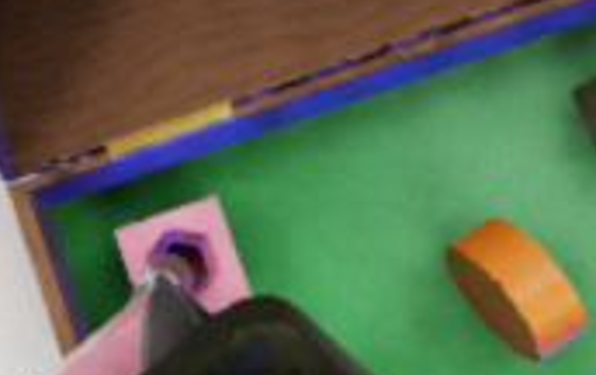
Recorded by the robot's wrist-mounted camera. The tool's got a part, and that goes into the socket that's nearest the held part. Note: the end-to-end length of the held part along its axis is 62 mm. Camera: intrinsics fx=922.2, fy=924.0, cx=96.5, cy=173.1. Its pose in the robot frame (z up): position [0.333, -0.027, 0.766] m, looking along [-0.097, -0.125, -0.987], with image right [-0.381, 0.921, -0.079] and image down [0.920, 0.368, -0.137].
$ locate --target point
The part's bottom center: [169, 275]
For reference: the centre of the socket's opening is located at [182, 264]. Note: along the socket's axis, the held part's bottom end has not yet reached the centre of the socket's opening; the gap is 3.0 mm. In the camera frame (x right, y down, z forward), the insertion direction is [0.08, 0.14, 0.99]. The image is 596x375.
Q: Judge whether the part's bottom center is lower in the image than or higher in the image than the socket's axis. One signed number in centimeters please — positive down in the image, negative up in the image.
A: 0.28

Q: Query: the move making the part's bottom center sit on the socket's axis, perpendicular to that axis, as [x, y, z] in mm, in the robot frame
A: [-3.8, 2.0, 0.0]

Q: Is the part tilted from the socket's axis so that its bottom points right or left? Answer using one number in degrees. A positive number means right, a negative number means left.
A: 11

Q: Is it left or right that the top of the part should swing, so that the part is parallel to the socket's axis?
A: Right

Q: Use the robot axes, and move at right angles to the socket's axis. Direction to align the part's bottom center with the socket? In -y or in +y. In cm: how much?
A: 0.20 cm +y

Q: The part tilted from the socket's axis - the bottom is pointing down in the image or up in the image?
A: Up

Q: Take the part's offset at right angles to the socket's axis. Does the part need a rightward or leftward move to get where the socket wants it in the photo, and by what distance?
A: Rightward, 3.3 mm

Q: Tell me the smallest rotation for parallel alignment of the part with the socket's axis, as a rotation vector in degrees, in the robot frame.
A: [-3, -22, 0]

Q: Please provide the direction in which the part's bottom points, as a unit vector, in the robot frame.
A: [-0.37, 0.05, -0.93]
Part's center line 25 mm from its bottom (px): [147, 311]
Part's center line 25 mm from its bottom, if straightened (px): [168, 272]
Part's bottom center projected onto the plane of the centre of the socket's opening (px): [169, 276]
